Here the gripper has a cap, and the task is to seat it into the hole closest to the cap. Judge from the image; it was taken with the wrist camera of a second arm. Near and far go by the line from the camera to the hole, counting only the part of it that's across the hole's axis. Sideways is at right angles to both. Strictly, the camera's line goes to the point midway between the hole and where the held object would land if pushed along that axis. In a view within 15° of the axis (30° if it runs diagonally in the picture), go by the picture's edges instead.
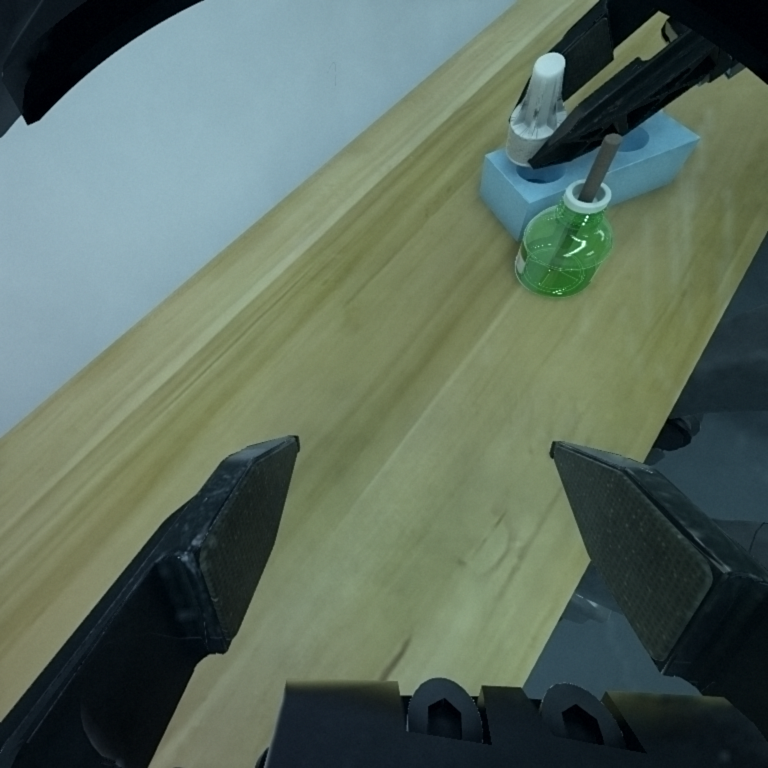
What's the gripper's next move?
Swing the cap's back end 13.7° to the far side, pivoting on its leading end. Shift the cap 8.6 mm right and 3.2 mm to the far side. Then guide it straight in.
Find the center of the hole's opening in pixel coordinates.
[541, 167]
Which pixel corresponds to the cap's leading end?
[531, 145]
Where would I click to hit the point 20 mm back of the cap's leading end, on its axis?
[539, 111]
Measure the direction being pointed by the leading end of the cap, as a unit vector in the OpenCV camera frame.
[0.23, 0.21, 0.95]
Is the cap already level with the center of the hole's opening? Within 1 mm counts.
no
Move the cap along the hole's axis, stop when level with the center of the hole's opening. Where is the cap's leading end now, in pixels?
[525, 169]
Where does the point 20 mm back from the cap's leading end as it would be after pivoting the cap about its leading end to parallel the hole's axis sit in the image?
[542, 105]
